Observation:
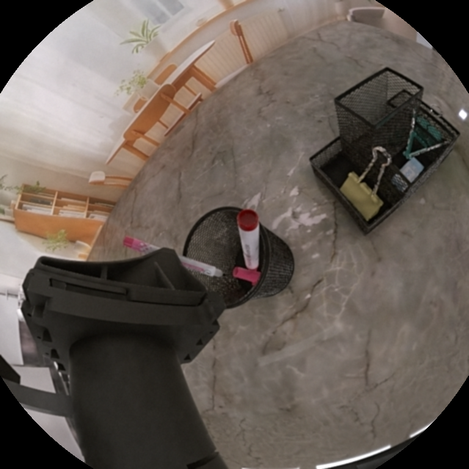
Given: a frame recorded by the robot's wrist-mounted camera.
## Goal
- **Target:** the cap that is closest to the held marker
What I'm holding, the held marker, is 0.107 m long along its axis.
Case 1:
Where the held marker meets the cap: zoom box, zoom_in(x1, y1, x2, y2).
zoom_in(180, 230, 280, 330)
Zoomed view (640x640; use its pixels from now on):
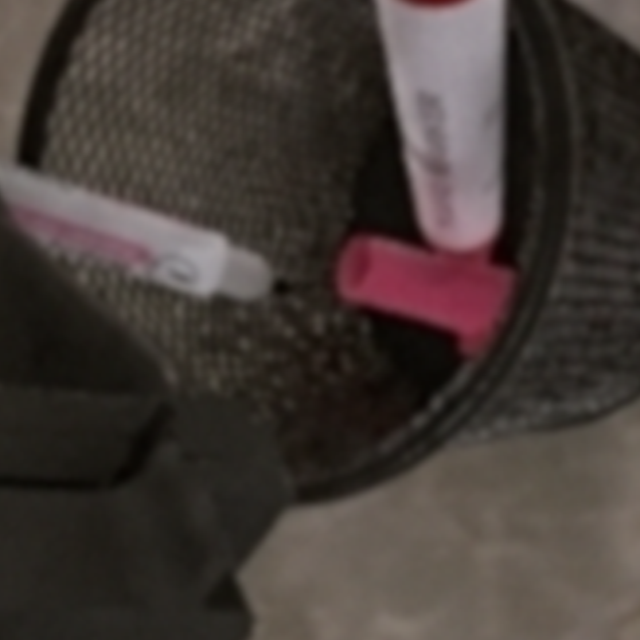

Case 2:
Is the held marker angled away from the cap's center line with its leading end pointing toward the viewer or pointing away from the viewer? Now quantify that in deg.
Toward, 2 deg

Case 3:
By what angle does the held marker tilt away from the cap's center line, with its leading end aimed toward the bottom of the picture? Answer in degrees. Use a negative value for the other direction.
1

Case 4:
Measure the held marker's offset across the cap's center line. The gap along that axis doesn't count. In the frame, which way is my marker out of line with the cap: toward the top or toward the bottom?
bottom

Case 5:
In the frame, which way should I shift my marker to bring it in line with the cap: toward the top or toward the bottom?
top
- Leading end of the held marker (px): [295, 290]
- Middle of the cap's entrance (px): [355, 266]
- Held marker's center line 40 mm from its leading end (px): [67, 218]
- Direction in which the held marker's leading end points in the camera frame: [0.84, 0.35, 0.41]
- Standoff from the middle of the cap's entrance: 0.94 cm
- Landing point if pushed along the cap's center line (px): [344, 303]
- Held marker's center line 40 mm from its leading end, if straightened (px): [67, 225]
